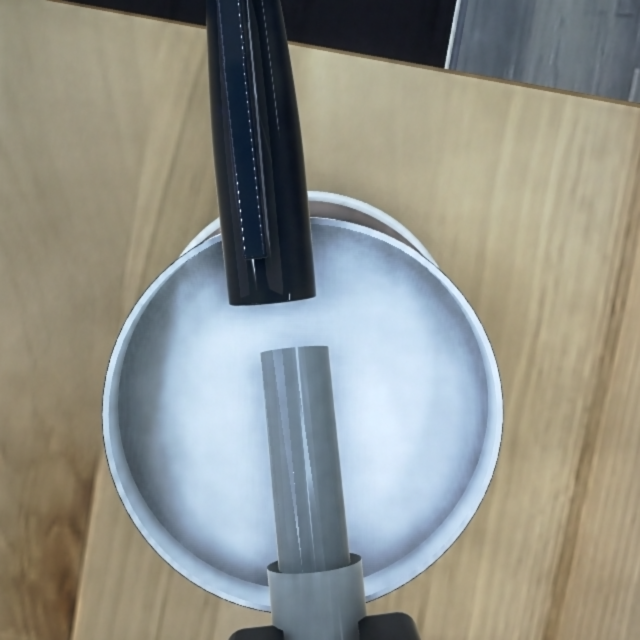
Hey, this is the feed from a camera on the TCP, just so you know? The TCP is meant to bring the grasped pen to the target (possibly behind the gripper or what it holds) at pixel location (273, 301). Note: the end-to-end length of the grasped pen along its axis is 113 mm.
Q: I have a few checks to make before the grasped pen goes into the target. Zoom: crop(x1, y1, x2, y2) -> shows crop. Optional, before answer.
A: crop(170, 250, 520, 600)
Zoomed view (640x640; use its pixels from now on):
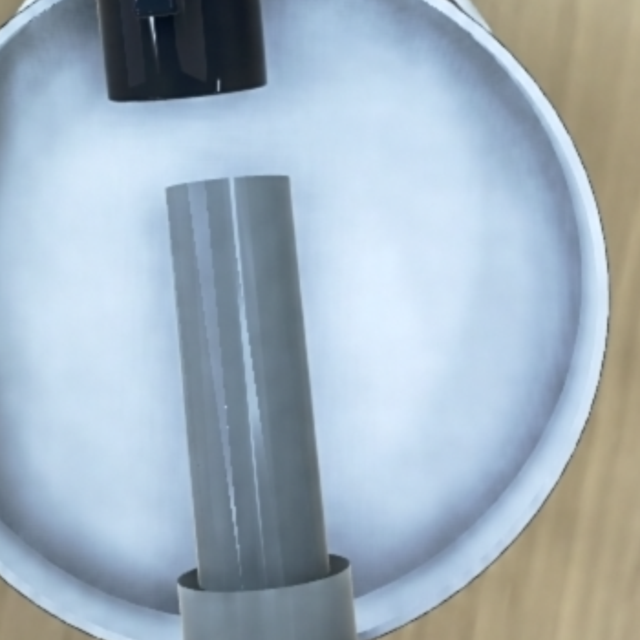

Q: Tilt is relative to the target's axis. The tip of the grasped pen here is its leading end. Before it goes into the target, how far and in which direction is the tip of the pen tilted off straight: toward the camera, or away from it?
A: 11° away from the camera

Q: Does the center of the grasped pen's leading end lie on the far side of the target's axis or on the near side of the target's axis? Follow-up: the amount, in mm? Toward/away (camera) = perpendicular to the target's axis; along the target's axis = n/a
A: Can't tell exactly from this view: probably between 13.0 mm to the near side and 0.0 mm. I'd look again from closer, or from another side.
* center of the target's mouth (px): (188, 94)
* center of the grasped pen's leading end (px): (227, 183)
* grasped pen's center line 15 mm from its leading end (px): (247, 398)
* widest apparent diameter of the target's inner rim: 134 px
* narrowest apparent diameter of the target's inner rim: 6 px
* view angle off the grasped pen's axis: 85 degrees
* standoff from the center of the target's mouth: 6.1 mm
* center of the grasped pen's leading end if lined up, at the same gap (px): (196, 173)
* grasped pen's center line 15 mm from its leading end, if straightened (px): (247, 390)
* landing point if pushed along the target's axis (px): (218, 97)
